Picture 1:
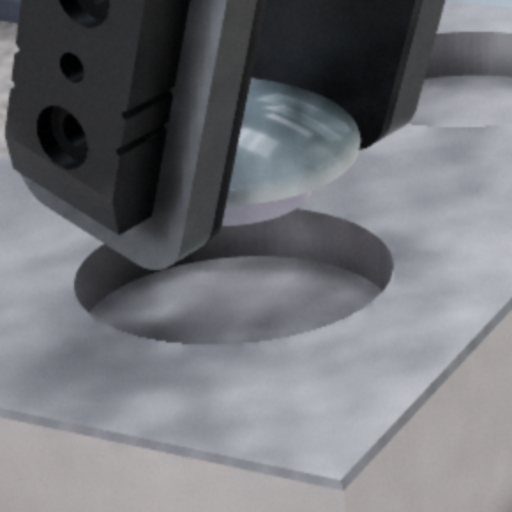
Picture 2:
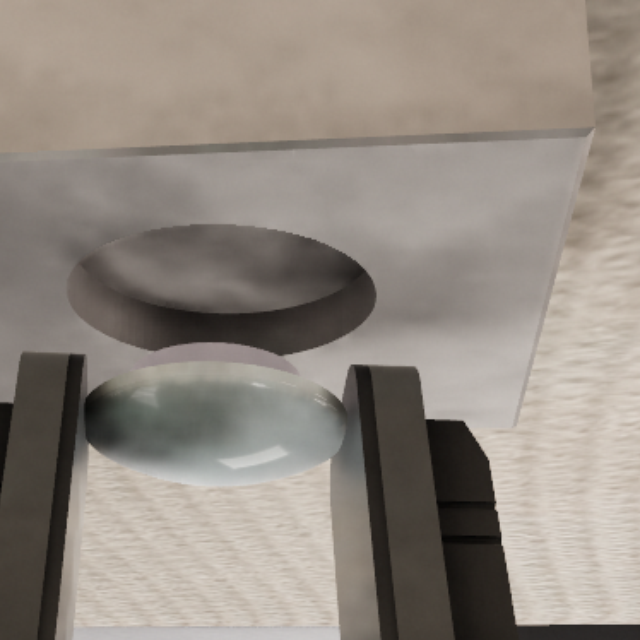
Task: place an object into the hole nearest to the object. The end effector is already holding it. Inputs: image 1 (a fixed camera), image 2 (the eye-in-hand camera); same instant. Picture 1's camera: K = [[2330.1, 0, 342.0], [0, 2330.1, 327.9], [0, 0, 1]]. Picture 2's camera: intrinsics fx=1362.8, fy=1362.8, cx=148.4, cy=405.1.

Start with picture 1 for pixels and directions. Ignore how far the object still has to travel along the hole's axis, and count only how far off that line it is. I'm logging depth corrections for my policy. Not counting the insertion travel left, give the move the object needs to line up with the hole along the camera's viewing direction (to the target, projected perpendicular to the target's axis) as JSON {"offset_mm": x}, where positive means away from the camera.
{"offset_mm": -0.7}
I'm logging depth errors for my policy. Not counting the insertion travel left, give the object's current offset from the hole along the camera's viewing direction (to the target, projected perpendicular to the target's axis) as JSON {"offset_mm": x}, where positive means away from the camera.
{"offset_mm": 0.7}
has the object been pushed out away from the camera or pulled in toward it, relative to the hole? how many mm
pushed out away from the camera, 0.7 mm
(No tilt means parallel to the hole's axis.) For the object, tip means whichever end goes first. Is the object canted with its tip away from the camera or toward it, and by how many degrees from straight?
Tip away from the camera, 2°
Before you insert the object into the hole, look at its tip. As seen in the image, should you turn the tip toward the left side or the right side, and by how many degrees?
The right side, 2 degrees
